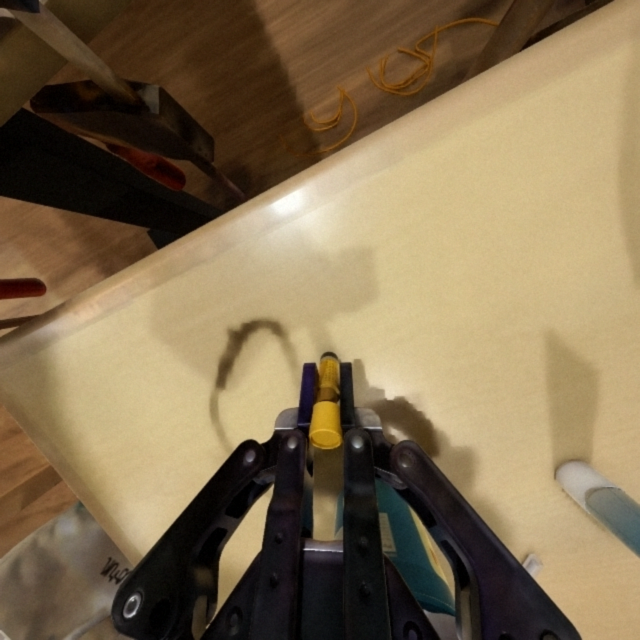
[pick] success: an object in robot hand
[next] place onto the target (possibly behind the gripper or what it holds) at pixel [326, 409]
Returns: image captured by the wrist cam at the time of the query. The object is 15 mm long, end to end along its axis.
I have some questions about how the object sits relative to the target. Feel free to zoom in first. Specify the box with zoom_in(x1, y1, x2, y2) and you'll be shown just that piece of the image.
zoom_in(260, 370, 360, 470)
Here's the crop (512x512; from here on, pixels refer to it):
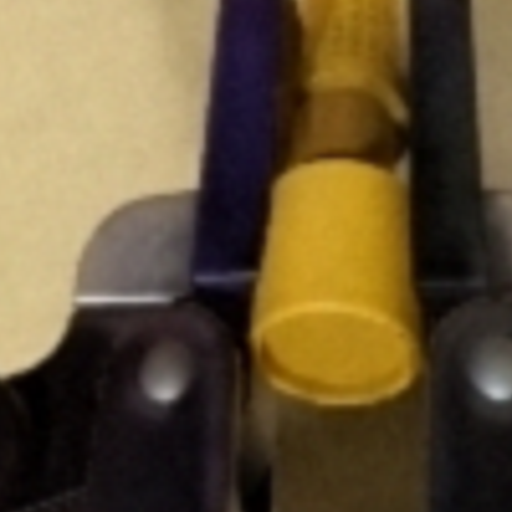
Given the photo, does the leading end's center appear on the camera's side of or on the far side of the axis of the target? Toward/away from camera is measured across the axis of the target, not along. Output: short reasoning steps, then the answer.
Leading end at (342, 208), target at (341, 201)
Gap along the axis ≈ 3.5 mm
Pushed straight on, it lands at (344, 187)
Its miss has a component of 14.2 px towards the camera
Scale that way ≈ 8.6 px/mm
Offset = 14.2 / 8.6 = 1.7 mm
Answer: Camera's side
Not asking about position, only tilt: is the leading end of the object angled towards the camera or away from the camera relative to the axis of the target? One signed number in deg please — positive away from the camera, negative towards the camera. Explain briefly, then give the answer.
Leading end at (342, 208)
10 mm back along its center line: (337, 302)
If it were straight, that would be at (339, 276)
The difference has a component of 29.5 px away from the camera
At about 9.44 px/mm, that's 29.5 / 9.44 = 3.1 mm
Its tail end leans asin(3.1 / 10) = 18° that way, so its leading end points towards the camera
Answer: -18
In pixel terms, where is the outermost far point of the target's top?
(338, 250)
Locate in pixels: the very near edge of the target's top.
(343, 150)
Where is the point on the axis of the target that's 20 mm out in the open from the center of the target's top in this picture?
(333, 344)
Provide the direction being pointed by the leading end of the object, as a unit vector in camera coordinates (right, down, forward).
[0.07, -0.52, 0.85]
